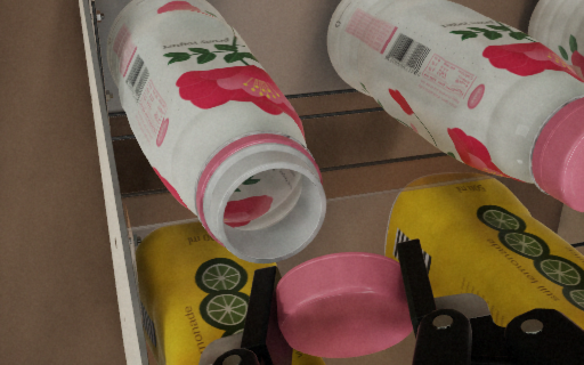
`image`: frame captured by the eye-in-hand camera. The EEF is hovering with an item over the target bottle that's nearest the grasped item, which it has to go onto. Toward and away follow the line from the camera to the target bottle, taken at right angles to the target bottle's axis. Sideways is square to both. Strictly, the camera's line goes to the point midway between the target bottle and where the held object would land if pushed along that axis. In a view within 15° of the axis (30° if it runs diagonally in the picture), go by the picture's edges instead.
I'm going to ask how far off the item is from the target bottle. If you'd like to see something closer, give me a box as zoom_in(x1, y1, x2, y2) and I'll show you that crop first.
zoom_in(130, 35, 460, 365)
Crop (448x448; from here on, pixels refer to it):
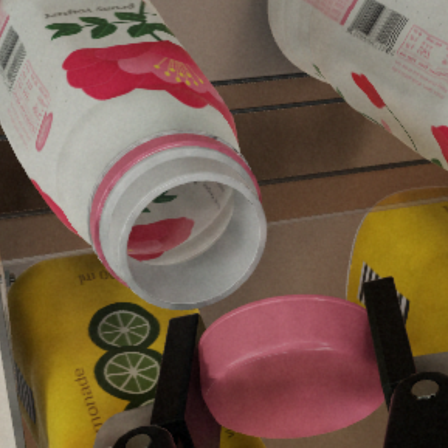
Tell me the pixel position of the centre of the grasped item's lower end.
(290, 347)
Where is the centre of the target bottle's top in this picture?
(195, 244)
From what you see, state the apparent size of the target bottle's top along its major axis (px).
157 px
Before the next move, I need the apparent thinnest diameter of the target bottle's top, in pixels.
131 px
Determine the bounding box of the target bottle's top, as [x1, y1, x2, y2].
[118, 172, 267, 311]
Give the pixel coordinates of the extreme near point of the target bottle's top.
(156, 187)
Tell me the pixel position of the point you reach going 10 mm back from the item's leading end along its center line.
(295, 388)
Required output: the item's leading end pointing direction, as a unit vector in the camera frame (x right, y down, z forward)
[-0.06, -0.76, 0.65]
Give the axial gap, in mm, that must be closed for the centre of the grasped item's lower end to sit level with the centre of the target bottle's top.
19.7 mm
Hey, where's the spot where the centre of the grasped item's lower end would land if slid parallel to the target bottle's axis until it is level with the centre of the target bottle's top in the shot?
(258, 299)
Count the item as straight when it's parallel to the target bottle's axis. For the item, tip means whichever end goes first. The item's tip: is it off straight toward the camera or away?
Toward, by 14°.
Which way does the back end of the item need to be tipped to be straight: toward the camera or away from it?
The back end needs to be tipped toward the camera.
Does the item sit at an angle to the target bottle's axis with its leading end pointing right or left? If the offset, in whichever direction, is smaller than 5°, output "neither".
right
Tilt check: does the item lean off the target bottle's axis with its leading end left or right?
right
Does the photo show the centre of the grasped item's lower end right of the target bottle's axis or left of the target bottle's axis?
right
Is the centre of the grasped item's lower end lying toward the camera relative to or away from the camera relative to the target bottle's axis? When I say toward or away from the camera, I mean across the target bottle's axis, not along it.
away
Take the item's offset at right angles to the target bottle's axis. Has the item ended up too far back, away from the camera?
Yes
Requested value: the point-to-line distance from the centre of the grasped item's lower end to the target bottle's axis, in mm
23.2 mm
